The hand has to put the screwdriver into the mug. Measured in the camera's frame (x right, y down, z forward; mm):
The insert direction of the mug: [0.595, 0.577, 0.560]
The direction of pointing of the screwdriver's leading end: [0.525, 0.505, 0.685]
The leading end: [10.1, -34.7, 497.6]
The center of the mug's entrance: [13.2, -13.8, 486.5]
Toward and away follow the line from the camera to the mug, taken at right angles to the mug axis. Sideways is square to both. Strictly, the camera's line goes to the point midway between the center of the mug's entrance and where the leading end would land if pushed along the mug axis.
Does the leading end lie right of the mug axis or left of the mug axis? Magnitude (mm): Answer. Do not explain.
12 mm right

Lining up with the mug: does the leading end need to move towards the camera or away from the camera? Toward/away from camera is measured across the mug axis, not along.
Towards

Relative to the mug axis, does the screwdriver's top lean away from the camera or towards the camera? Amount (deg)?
9 deg towards
